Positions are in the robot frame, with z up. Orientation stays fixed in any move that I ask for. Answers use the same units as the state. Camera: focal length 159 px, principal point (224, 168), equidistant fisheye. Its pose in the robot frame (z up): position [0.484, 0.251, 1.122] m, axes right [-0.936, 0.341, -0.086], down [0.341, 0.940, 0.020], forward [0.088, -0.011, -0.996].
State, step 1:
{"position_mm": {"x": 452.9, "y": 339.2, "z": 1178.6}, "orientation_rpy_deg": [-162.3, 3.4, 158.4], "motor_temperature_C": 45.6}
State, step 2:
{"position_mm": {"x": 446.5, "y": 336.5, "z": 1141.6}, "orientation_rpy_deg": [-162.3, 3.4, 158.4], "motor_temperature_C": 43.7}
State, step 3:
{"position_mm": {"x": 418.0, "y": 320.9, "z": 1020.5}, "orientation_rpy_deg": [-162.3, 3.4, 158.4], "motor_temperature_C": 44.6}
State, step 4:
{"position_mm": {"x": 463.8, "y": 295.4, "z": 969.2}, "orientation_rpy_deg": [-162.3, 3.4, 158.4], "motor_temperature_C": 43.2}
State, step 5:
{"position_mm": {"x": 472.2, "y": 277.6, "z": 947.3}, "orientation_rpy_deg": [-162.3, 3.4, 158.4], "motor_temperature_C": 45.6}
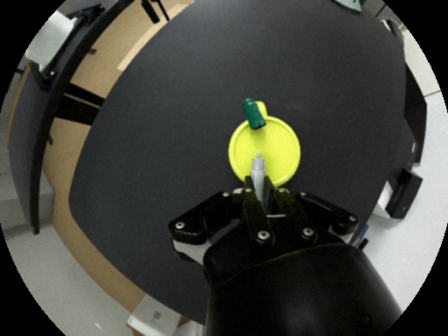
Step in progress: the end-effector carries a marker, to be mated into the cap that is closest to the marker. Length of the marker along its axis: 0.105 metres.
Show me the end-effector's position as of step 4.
{"x": 463.8, "y": 295.4, "z": 969.2}
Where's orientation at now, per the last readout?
[-162.3, 3.4, 158.4]
